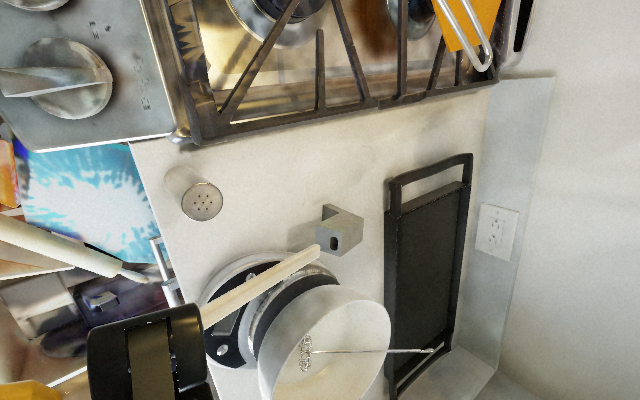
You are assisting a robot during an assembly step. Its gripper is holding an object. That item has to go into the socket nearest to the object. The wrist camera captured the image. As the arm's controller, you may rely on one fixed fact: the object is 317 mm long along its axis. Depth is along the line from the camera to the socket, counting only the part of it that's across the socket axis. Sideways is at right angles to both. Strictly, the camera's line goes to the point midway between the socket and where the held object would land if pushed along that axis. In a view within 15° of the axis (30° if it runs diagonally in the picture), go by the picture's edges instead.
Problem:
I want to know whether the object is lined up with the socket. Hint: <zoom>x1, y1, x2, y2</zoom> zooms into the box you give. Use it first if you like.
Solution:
<zoom>270, 200, 370, 300</zoom>
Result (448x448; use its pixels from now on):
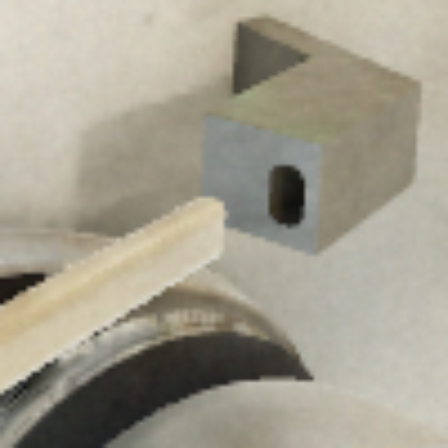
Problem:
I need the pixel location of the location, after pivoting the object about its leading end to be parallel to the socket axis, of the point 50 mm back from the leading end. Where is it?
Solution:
(79, 308)
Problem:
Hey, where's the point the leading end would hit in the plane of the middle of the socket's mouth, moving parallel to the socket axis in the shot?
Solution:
(261, 193)
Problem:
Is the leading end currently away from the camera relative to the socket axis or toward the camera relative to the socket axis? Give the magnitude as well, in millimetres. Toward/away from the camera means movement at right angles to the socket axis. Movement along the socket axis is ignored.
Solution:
Away, 6.3 mm
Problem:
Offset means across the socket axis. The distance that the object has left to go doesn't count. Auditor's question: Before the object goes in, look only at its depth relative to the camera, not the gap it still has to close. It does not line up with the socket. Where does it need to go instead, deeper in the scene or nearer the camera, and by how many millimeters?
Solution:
Nearer the camera, 6.3 mm
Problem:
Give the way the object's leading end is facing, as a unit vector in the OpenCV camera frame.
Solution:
[0.56, -0.18, 0.81]
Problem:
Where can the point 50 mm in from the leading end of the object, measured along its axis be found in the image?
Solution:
(77, 301)
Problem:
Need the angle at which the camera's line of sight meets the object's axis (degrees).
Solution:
40 degrees
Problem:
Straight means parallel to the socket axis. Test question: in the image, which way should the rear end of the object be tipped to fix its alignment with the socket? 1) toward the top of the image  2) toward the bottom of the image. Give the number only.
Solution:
2
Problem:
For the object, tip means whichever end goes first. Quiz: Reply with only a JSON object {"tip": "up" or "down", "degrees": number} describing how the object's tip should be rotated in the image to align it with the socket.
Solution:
{"tip": "up", "degrees": 2}
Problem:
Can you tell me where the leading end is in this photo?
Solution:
(215, 223)
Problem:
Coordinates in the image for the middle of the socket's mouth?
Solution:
(286, 195)
